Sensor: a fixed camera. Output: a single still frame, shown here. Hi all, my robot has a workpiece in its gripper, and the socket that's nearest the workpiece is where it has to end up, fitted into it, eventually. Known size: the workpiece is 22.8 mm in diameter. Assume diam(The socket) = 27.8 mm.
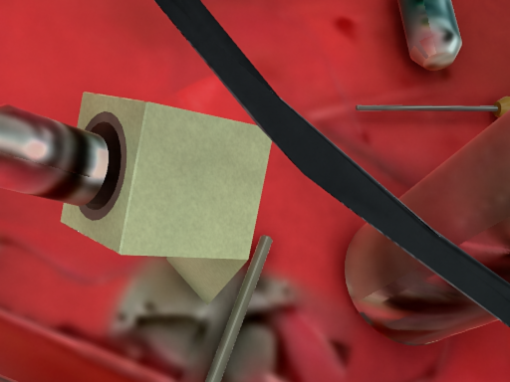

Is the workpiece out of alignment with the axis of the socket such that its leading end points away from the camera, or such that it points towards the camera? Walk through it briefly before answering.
If it were straight, the workpiece would be seen about 64° from end-on
It's seen about 59° from end-on
Its back end leans 64 - 59 = 5° towards the camera, so its leading end points away from the camera
=> Away

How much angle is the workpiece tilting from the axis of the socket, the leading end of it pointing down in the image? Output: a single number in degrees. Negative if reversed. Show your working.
Leading end at (85, 169)
20 mm back along its center line: (26, 152)
If it were straight, that would be at (21, 161)
The difference has a component of 9.1 px up in the image
At about 3.48 px/mm, that's 9.1 / 3.48 = 2.6 mm
Its back end leans asin(2.6 / 20) = 7° that way, so its leading end points down in the image
=> 7

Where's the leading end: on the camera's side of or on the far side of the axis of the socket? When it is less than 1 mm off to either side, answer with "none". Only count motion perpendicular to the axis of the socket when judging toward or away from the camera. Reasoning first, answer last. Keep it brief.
Leading end at (85, 169), socket at (98, 165)
Gap along the axis ≈ 4.2 mm
Pushed straight in, it lands at (98, 171)
Its miss has a component of 0.4 px towards the camera
Scale that way ≈ 1.51 px/mm
Offset = 0.4 / 1.51 = 0.3 mm
=> none

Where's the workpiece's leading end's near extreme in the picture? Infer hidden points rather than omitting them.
(106, 172)

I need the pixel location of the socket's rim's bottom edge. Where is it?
(92, 210)

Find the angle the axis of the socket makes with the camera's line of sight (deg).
63 degrees

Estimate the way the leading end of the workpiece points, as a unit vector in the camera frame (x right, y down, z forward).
[0.66, 0.22, 0.72]

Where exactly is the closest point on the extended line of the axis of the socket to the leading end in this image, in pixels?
(86, 164)

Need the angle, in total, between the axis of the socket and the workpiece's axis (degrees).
9 degrees
